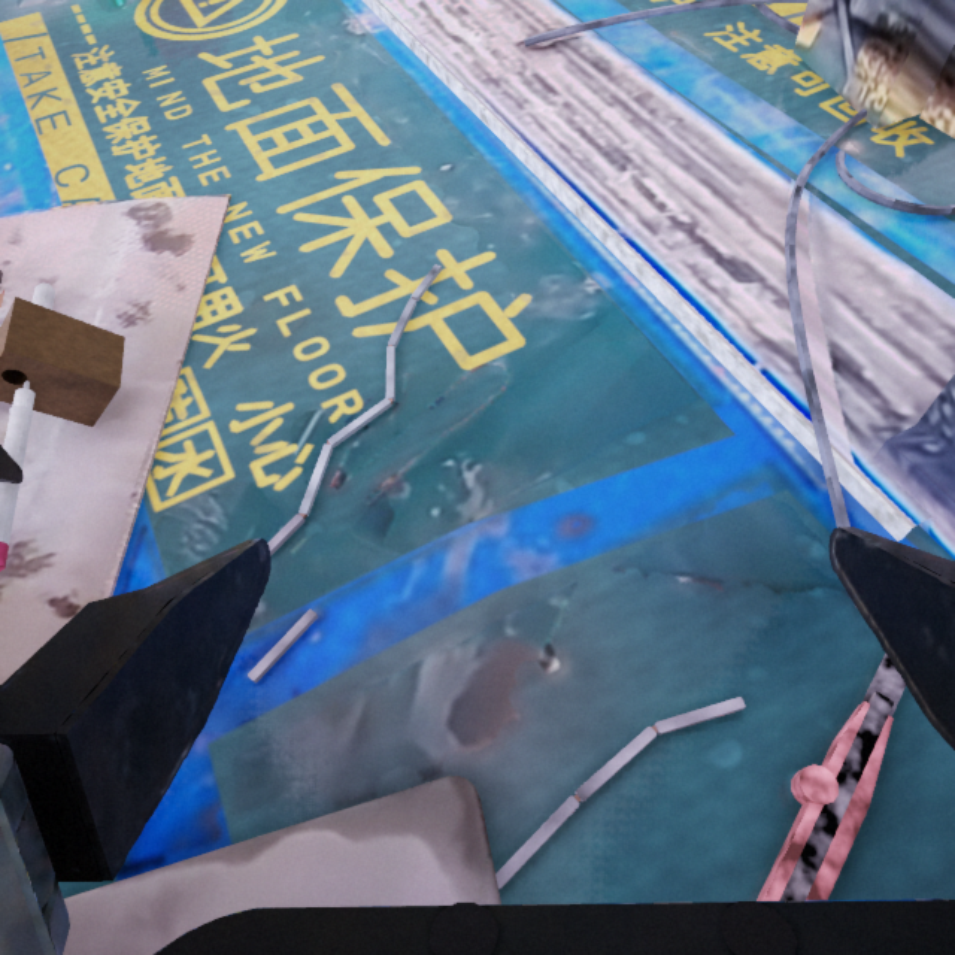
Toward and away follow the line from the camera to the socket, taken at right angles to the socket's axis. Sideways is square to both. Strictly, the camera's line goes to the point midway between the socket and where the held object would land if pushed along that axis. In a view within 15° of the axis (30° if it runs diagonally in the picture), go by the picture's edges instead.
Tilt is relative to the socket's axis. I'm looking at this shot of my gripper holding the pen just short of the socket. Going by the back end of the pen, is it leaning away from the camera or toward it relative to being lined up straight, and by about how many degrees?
Away from the camera, 6°

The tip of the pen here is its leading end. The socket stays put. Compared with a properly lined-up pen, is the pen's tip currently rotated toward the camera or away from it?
The tip is rotated 6° toward the camera.

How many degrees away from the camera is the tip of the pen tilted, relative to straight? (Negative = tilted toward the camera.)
-6°

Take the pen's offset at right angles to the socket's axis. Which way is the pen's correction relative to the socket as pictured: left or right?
Left

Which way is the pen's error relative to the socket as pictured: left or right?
Right

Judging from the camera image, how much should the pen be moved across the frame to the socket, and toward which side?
6 mm toward the left
